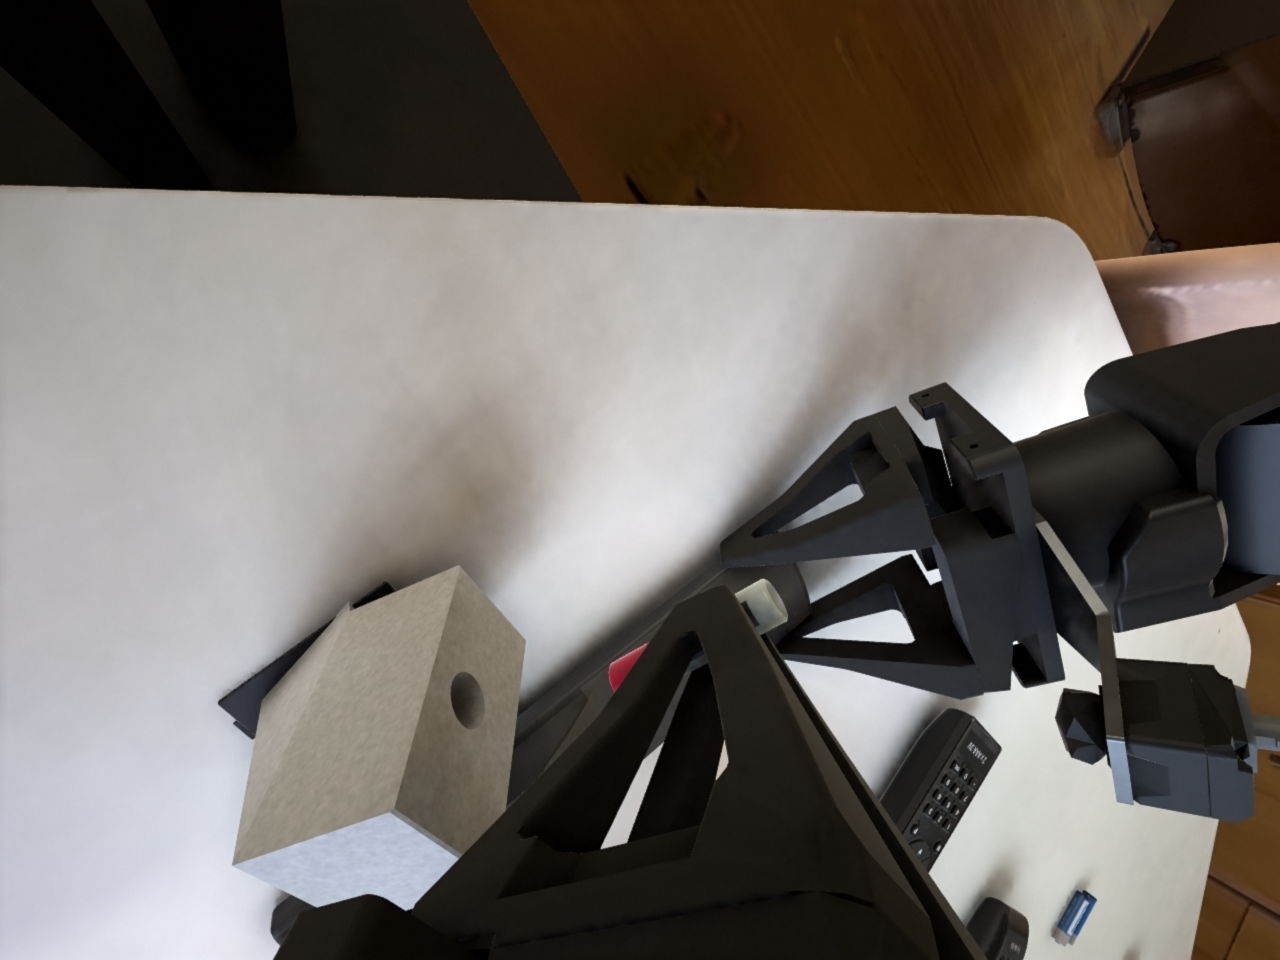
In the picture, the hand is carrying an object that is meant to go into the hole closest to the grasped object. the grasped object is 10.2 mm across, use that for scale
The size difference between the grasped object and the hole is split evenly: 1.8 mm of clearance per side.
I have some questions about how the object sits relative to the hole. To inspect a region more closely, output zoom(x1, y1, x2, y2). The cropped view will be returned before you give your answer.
zoom(390, 620, 640, 870)
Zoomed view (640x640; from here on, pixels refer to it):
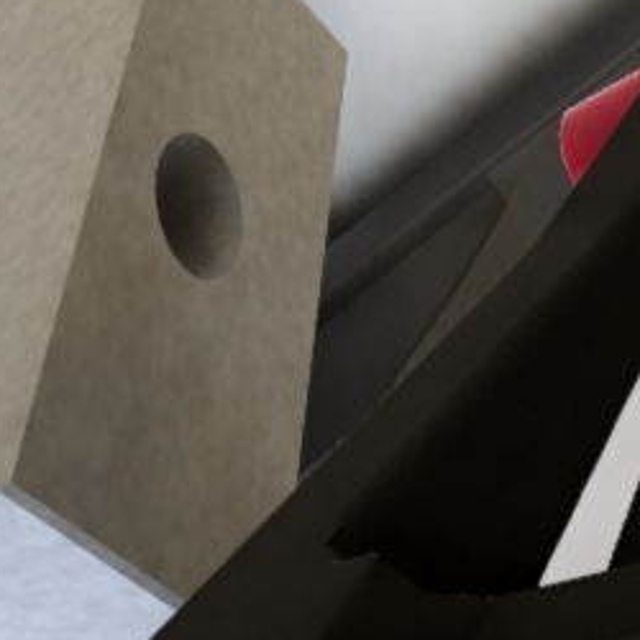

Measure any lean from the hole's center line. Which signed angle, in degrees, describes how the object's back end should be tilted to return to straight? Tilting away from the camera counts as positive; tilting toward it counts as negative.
+8.4°

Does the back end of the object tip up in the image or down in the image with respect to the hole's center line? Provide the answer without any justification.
up

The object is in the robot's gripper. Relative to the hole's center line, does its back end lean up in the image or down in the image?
up

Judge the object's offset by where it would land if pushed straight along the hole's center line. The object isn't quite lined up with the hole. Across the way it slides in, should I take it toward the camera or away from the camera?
toward

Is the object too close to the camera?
No.

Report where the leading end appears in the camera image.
(580, 167)

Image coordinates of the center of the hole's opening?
(200, 205)

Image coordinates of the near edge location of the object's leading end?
(557, 179)

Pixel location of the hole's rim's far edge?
(238, 193)

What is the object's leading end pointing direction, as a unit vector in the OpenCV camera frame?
[-0.80, 0.53, 0.28]

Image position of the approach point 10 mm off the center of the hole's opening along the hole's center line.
(290, 171)

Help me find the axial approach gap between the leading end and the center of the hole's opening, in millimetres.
35 mm

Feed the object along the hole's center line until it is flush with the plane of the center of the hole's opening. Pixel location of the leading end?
(262, 281)

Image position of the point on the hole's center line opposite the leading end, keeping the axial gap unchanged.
(526, 83)
